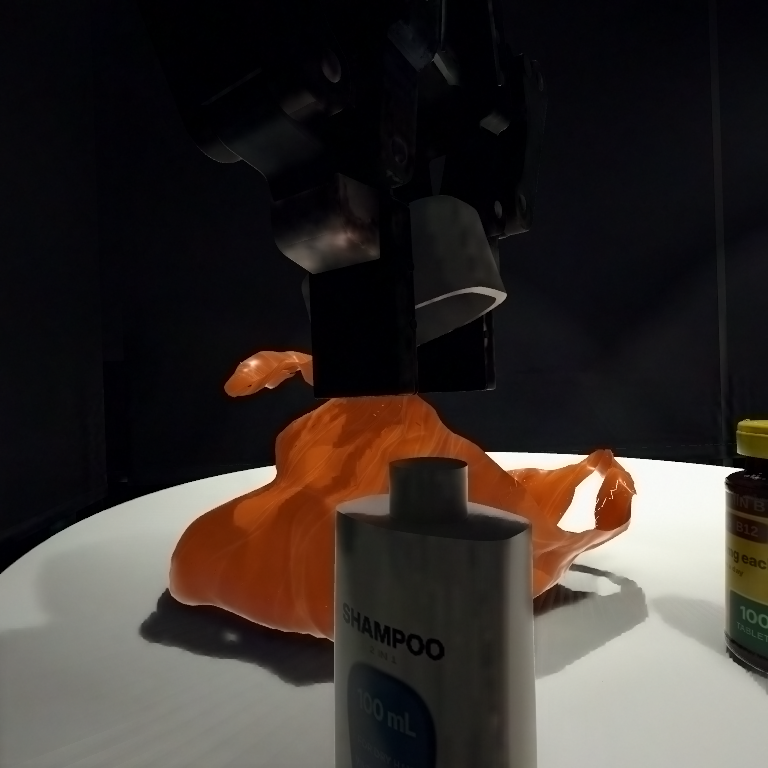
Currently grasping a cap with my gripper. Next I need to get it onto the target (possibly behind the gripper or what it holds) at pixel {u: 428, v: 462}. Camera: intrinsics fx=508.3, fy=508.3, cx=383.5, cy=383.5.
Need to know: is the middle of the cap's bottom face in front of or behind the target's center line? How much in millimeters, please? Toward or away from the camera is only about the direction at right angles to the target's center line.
0.8 mm in front

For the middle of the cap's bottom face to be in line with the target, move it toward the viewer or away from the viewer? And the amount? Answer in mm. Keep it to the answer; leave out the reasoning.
0.8 mm away

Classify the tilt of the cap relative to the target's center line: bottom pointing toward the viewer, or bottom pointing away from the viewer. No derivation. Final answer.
toward

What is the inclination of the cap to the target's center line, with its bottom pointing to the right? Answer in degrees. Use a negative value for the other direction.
+17

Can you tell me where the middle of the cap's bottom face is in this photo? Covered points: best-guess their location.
(409, 333)

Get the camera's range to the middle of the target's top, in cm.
11.8 cm

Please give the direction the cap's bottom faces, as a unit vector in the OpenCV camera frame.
[0.28, 0.94, -0.18]

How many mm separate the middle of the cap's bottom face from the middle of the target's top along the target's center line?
29.4 mm

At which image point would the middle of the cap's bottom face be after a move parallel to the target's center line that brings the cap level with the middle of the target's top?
(409, 462)
